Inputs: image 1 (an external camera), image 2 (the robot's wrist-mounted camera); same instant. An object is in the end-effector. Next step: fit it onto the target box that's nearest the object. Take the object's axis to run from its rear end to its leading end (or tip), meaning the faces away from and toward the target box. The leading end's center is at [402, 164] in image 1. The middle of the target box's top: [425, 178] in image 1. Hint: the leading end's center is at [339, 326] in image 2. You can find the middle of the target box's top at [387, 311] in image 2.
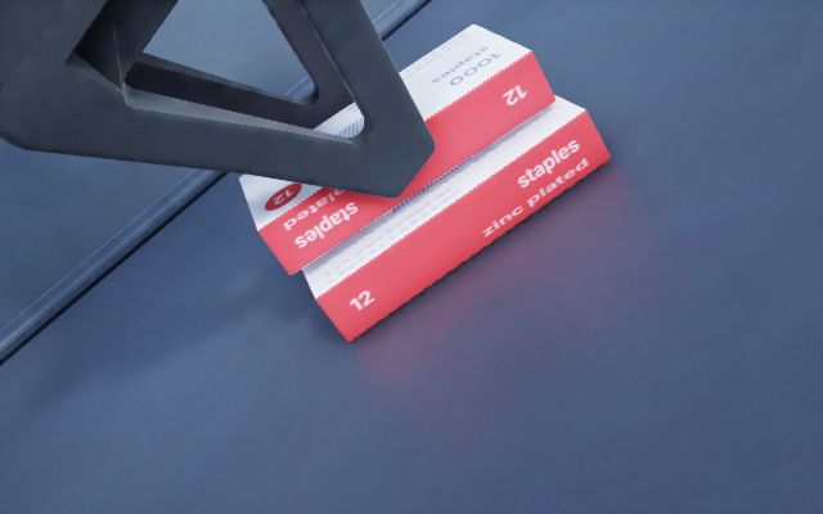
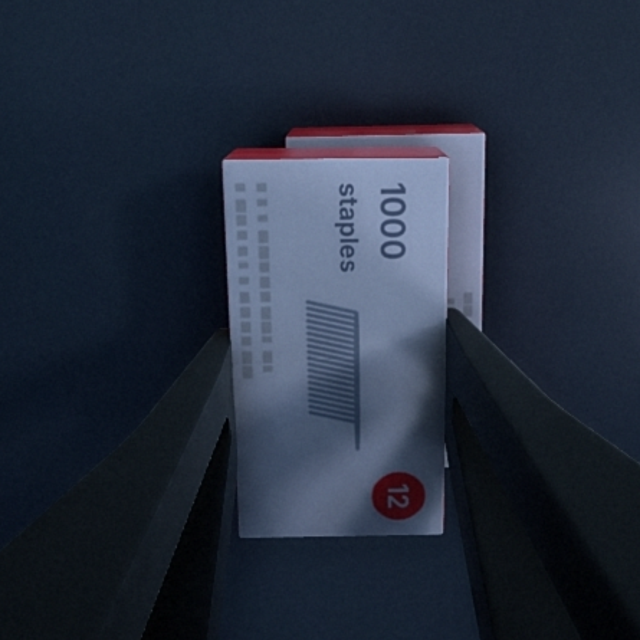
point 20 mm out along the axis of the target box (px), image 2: [393, 362]
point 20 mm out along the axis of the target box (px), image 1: [378, 104]
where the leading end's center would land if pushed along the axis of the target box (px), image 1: [407, 172]

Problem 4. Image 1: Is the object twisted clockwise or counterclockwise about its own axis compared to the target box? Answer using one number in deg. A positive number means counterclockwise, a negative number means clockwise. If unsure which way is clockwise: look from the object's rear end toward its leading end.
-0.7

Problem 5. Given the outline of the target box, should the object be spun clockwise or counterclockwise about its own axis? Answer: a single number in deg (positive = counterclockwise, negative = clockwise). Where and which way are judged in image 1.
0.7
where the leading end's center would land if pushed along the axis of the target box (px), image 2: [339, 321]
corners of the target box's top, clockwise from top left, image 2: [282, 134], [488, 130], [481, 470], [297, 472]

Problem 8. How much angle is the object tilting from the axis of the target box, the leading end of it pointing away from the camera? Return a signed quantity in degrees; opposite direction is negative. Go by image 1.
1.3

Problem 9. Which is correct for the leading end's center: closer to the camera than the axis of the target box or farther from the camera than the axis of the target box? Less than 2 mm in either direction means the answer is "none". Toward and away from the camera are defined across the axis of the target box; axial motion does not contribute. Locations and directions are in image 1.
farther

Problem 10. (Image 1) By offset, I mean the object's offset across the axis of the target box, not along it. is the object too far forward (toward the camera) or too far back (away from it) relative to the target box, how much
too far back, 8.9 mm
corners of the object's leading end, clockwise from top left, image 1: [267, 219], [497, 67], [557, 100], [290, 277]
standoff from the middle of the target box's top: 2.4 mm
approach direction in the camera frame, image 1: [0.50, 0.75, 0.44]
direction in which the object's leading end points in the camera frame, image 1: [0.48, 0.75, 0.46]
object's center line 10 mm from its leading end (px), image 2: [338, 350]
